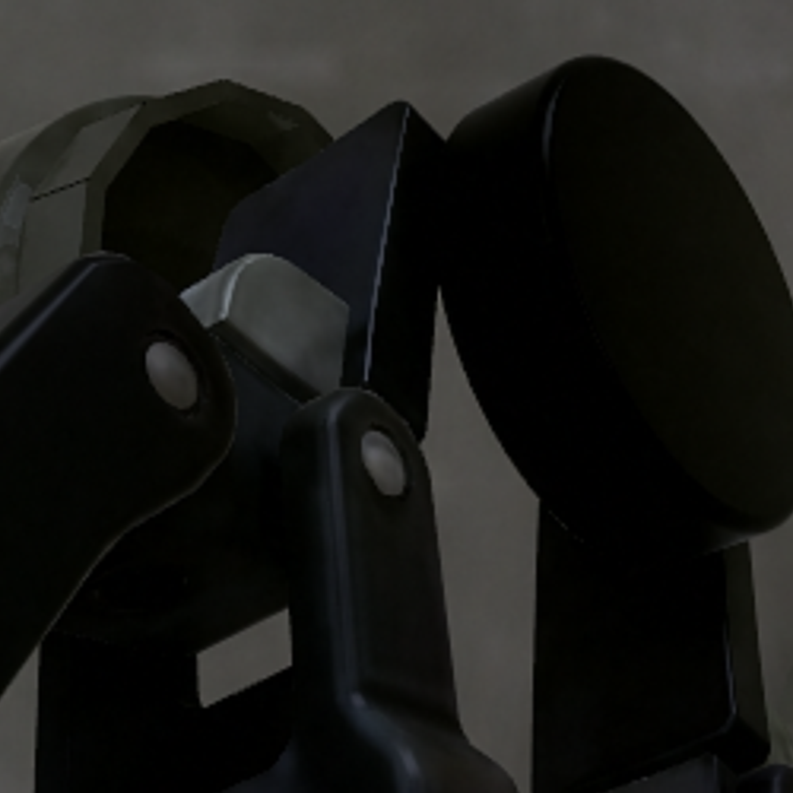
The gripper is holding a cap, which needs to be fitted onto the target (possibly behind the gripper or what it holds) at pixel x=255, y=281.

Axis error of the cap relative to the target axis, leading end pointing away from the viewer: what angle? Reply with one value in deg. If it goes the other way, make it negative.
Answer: -12
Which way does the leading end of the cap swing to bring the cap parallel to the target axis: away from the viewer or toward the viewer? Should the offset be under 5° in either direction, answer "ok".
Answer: away
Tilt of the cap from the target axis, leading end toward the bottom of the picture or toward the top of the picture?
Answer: down
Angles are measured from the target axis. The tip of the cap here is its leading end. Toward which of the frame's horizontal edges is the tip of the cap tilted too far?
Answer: Toward the bottom edge
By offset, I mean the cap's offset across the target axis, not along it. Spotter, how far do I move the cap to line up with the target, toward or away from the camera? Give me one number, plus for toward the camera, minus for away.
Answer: +13.3 mm
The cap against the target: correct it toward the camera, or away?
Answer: toward the camera
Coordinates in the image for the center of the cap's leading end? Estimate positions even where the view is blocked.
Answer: (585, 330)
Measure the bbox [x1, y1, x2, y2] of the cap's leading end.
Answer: [428, 104, 716, 571]
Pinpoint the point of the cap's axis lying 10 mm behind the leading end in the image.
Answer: (677, 291)
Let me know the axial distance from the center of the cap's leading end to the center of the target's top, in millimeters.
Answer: 27.8
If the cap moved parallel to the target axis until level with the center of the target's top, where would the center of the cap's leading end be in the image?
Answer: (380, 371)
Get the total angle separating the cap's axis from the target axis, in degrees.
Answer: 15
